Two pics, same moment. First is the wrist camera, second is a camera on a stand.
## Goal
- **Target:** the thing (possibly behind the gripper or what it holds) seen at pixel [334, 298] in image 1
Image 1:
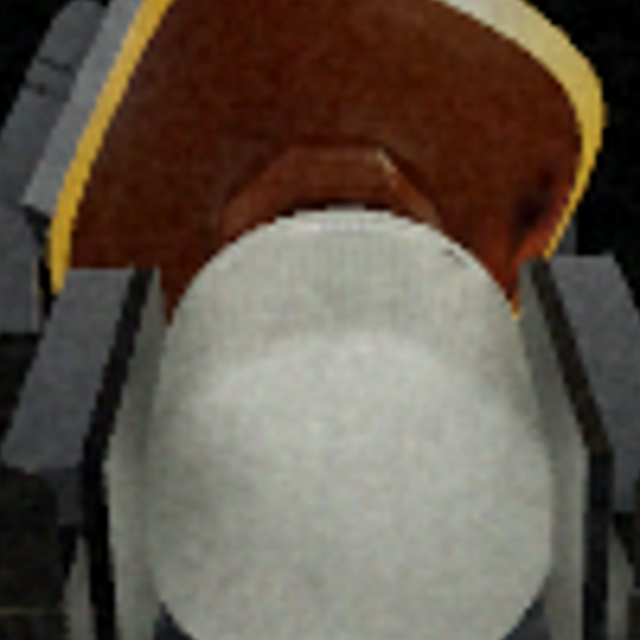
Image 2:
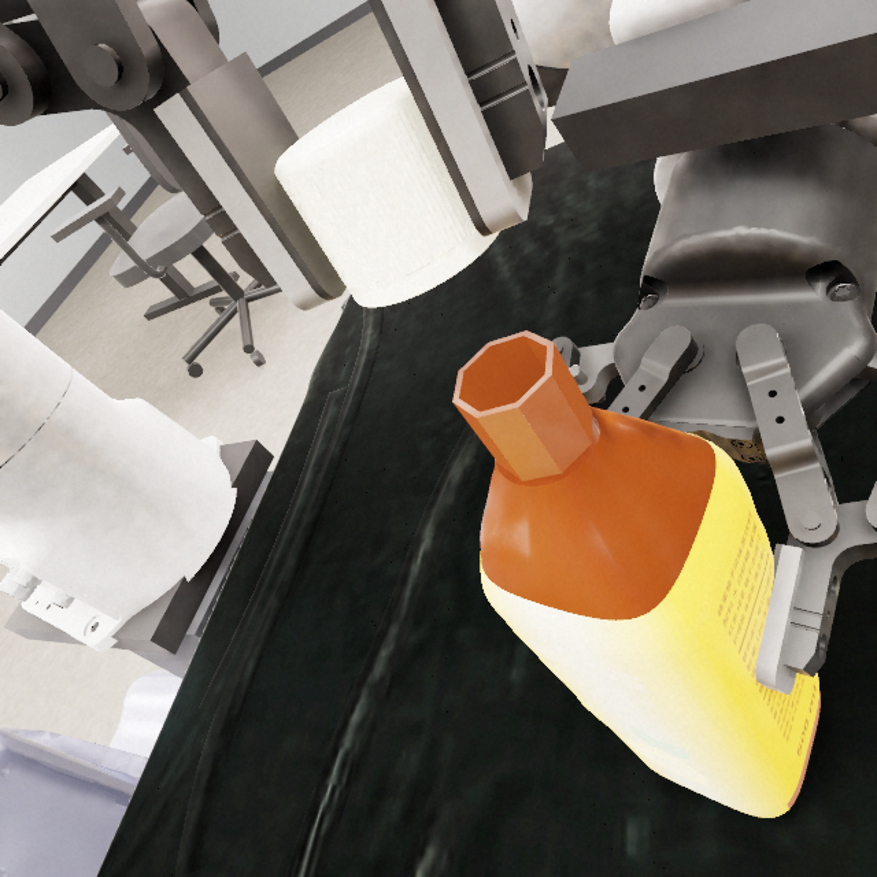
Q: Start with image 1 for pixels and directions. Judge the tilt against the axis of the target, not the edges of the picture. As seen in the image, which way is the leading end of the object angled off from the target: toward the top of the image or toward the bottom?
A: top
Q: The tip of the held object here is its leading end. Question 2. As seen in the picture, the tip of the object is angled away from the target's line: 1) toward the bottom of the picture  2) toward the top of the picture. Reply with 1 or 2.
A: 2
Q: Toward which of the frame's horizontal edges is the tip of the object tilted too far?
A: Toward the top edge
